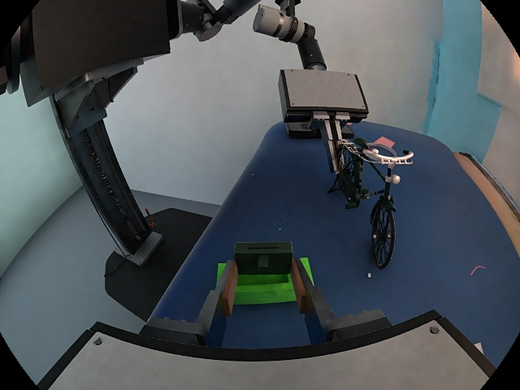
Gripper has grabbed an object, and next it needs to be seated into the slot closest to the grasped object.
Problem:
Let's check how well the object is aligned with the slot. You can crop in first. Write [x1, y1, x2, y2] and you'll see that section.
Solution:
[220, 210, 330, 320]
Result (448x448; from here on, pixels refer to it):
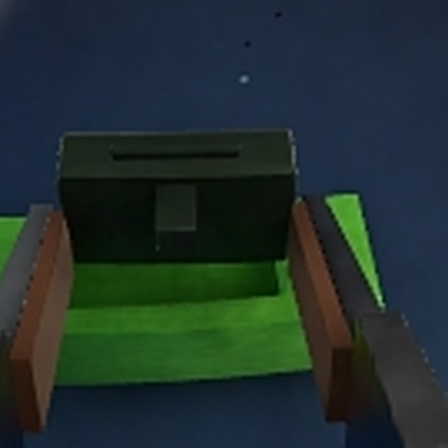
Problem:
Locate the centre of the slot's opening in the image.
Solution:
(170, 267)
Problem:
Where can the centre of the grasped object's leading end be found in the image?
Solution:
(180, 237)
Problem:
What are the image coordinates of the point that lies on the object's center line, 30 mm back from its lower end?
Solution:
(175, 149)
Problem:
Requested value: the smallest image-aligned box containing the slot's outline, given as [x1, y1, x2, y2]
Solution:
[58, 223, 288, 309]
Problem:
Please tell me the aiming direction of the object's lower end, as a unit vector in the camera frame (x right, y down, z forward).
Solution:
[0.04, 0.78, 0.62]
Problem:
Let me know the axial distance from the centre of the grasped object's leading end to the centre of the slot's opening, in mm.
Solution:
8.8 mm
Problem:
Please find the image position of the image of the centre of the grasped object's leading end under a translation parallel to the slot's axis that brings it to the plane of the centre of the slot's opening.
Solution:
(181, 258)
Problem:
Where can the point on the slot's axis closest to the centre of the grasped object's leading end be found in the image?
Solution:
(169, 246)
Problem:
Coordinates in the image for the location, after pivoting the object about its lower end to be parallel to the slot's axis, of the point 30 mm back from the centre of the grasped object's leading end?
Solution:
(175, 150)
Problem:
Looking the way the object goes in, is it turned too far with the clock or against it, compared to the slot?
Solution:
With it
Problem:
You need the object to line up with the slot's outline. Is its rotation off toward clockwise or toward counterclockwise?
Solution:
It's off toward clockwise.
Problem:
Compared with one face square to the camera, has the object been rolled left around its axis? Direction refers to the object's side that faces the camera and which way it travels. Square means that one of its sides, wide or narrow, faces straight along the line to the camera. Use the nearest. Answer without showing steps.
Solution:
yes
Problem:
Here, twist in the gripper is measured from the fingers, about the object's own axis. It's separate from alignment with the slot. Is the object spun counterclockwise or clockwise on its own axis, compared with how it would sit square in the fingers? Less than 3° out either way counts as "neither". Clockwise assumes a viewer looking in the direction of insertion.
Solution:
neither
